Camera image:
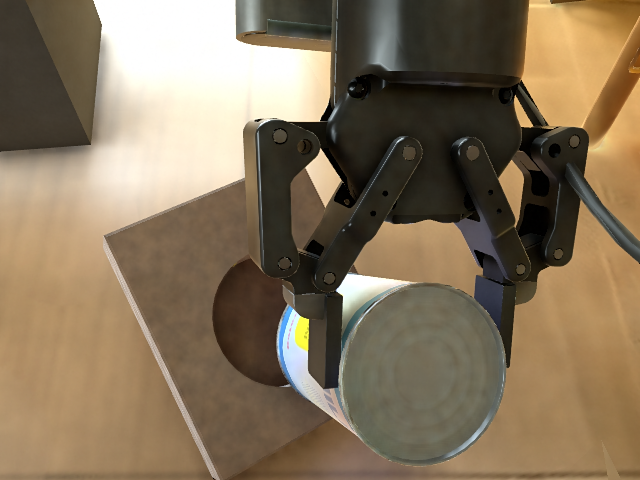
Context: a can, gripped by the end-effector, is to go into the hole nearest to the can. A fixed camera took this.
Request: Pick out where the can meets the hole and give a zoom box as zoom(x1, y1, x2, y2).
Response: zoom(130, 90, 520, 480)
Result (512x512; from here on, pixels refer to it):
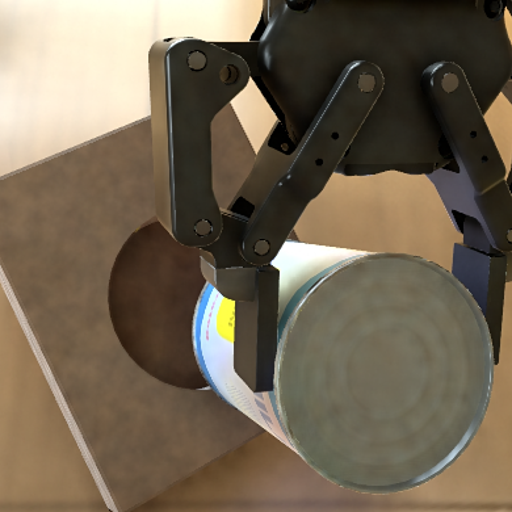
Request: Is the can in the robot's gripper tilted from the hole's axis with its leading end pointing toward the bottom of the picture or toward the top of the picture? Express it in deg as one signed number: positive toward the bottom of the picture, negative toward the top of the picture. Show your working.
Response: Leading end at (278, 328)
50 mm back along its center line: (325, 347)
If it were straight, that would be at (324, 317)
The difference has a component of 28.4 px toward the bottom of the picture
At about 2.81 px/mm, that's 28.4 / 2.81 = 10.1 mm
Its rear end leans asin(10.1 / 50) = 12° that way, so its leading end points toward the top of the picture
So: -12
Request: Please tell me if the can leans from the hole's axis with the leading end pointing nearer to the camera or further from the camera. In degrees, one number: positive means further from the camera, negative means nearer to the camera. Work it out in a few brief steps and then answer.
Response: Leading end at (278, 328)
50 mm back along its center line: (325, 347)
If it were straight, that would be at (324, 317)
The difference has a component of 6.8 px nearer to the camera
At about 2.56 px/mm, that's 6.8 / 2.56 = 2.7 mm
Its rear end leans asin(2.7 / 50) = 3° that way, so its leading end points further from the camera
So: 3
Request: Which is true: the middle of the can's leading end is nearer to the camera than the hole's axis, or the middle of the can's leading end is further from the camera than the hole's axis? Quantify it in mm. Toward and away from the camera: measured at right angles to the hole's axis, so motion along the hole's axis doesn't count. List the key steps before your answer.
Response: Leading end at (278, 328), hole at (199, 295)
Gap along the axis ≈ 7.9 mm
Pushed straight in, it lands at (272, 329)
Its miss has a component of 59.1 px further from the camera
Scale that way ≈ 2.28 px/mm
Offset = 59.1 / 2.28 = 25.9 mm
So: Further, 25.9 mm
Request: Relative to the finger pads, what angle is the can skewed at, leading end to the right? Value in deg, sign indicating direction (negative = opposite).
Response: 0
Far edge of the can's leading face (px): (357, 303)
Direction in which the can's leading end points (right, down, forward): [-0.31, 0.00, 0.95]
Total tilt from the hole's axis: 12 degrees
